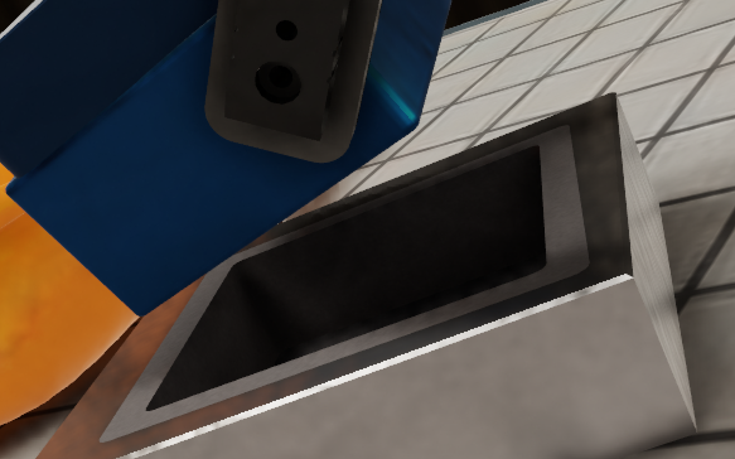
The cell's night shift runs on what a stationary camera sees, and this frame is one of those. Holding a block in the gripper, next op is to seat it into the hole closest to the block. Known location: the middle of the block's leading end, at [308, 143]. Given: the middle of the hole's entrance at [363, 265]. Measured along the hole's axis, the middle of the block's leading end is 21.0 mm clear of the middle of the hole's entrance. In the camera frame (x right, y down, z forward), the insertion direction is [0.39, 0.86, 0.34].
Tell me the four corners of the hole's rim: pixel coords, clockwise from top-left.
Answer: [235, 262], [552, 138], [543, 269], [129, 421]

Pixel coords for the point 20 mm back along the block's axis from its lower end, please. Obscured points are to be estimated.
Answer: [232, 62]

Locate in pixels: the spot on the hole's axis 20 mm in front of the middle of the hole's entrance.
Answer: [314, 165]

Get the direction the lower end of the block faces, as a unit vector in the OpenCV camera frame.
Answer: [0.63, 0.68, 0.38]

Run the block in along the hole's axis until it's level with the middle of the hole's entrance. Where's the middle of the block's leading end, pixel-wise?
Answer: [356, 243]

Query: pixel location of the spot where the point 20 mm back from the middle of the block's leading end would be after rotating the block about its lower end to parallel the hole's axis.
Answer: [259, 43]

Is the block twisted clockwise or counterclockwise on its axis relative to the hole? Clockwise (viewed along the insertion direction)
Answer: Clockwise

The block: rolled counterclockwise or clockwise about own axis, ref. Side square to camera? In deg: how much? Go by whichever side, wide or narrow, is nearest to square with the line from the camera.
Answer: 29° clockwise

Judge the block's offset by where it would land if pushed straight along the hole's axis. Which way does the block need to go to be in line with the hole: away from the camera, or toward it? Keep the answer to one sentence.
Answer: It needs to go toward the camera.

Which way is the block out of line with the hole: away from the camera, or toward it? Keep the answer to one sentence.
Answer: It is out of line away from the camera.

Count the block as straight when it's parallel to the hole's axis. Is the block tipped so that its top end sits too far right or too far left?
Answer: left

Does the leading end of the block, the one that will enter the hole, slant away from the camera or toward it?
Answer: away

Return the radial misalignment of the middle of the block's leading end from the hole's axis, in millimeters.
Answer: 15.7
